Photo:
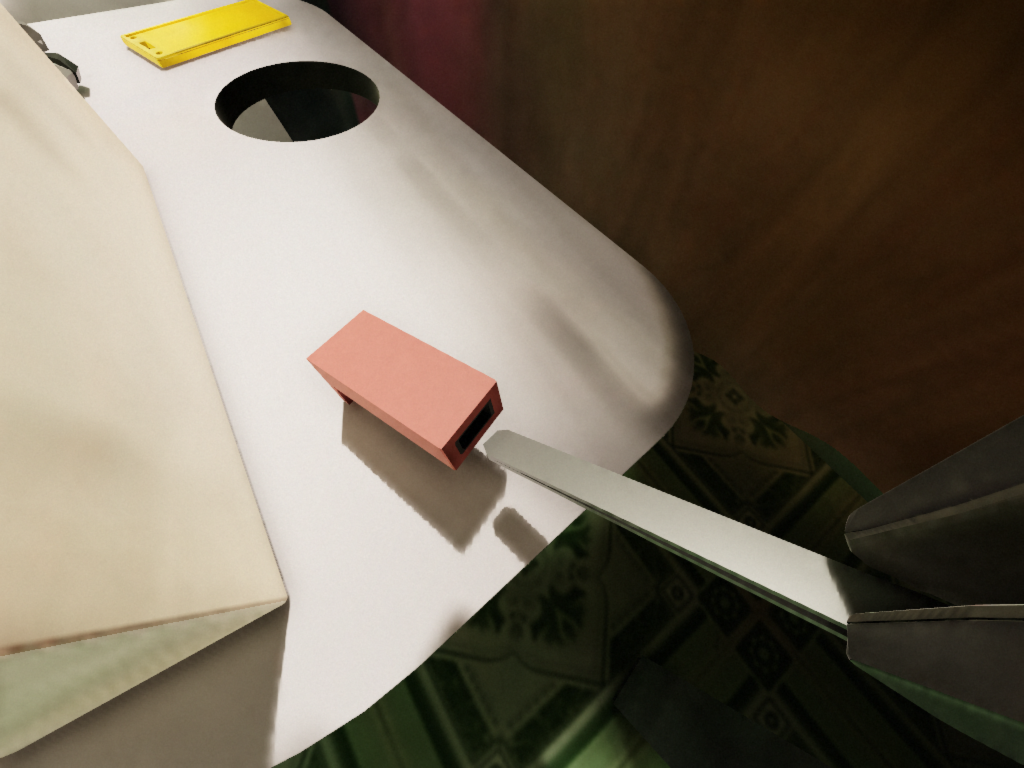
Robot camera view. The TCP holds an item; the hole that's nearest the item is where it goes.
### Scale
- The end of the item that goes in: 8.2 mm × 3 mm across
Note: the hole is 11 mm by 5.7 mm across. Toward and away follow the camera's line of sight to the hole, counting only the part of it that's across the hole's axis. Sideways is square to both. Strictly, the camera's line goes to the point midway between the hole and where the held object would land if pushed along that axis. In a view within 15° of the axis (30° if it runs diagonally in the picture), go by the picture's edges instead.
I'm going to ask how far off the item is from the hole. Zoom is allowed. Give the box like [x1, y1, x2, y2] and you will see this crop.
[420, 350, 590, 520]
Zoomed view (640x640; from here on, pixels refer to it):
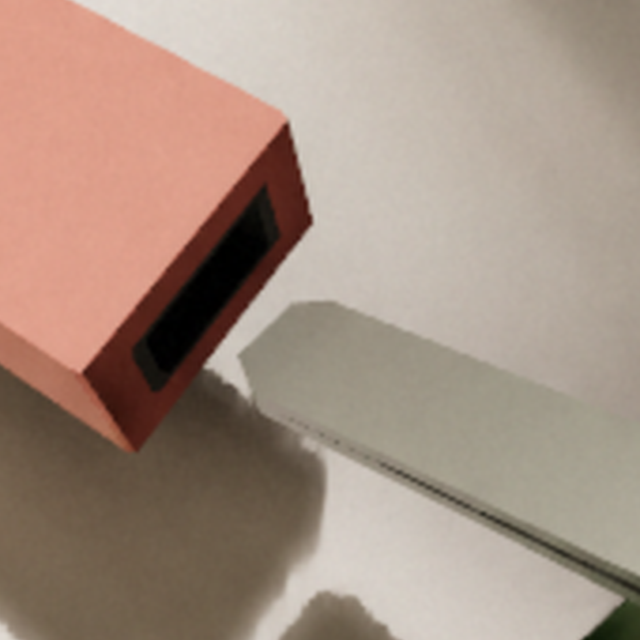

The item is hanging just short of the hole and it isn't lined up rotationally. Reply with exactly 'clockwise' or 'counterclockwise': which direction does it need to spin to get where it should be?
counterclockwise

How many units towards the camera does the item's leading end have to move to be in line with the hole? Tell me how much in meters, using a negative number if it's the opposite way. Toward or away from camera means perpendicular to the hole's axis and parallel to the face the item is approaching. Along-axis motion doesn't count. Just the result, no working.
+0.0040

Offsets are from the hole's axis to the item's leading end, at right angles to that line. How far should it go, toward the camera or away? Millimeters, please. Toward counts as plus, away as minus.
+4.0 mm

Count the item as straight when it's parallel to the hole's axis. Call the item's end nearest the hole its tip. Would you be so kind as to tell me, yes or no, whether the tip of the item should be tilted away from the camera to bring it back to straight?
No

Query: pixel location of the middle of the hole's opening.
(210, 290)

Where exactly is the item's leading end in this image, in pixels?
(265, 340)

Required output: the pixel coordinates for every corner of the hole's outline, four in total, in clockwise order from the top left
(255, 201), (269, 245), (165, 378), (144, 340)

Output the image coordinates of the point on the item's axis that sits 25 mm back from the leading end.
(615, 502)

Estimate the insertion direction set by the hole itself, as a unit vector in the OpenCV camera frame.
[-0.82, -0.43, 0.38]

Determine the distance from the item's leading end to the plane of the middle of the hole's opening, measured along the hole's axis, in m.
0.0033 m

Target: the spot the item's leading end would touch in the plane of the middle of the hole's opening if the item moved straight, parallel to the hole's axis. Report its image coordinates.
(224, 315)

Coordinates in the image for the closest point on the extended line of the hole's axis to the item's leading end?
(252, 316)

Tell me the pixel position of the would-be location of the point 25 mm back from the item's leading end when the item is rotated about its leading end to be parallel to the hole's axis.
(619, 558)
